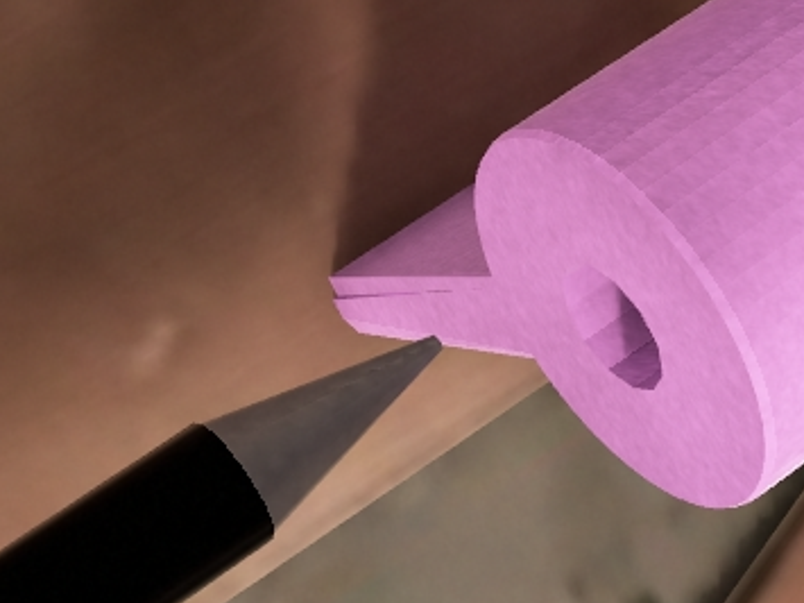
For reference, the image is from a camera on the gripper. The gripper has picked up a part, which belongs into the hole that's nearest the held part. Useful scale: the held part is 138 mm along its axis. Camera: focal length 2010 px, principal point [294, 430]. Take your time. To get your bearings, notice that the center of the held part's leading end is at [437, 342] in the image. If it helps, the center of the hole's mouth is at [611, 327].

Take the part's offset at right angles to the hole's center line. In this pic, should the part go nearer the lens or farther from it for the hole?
Farther
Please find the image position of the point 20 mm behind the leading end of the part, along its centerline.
[142, 543]
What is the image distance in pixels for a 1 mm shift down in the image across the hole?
16.6
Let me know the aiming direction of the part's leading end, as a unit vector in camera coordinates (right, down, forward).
[0.80, -0.54, 0.25]
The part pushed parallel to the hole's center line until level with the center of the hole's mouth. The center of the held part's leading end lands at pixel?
[605, 229]
